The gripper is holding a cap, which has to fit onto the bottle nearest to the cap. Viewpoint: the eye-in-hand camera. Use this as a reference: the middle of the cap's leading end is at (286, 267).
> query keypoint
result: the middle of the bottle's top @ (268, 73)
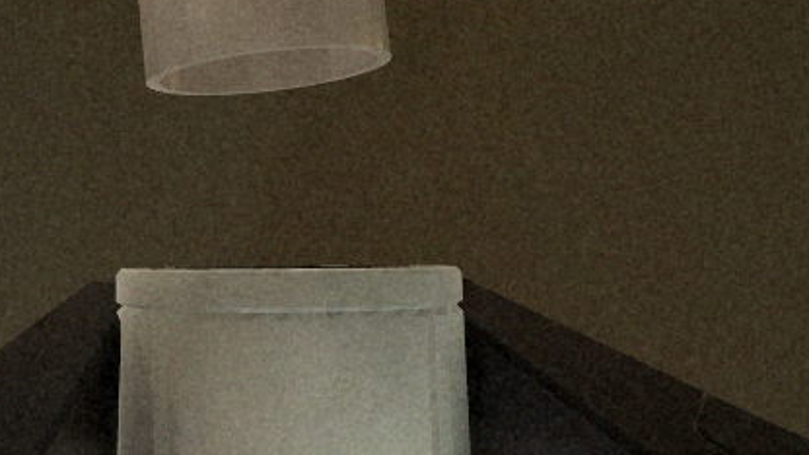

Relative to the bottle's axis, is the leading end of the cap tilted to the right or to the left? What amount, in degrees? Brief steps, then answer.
Leading end at (286, 267)
10 mm back along its center line: (288, 374)
If it were straight, that would be at (297, 374)
The difference has a component of 9.0 px to the left
At about 10.65 px/mm, that's 9.0 / 10.65 = 0.8 mm
Its tail end leans asin(0.8 / 10) = 5° that way, so its leading end points to the right
So: 5 degrees right
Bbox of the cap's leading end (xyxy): [116, 265, 461, 269]
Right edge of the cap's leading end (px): (458, 265)
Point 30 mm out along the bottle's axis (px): (300, 376)
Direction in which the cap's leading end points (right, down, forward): [-0.01, -0.99, 0.15]
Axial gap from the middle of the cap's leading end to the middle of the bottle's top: 19.4 mm
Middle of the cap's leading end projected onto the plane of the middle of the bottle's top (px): (264, 68)
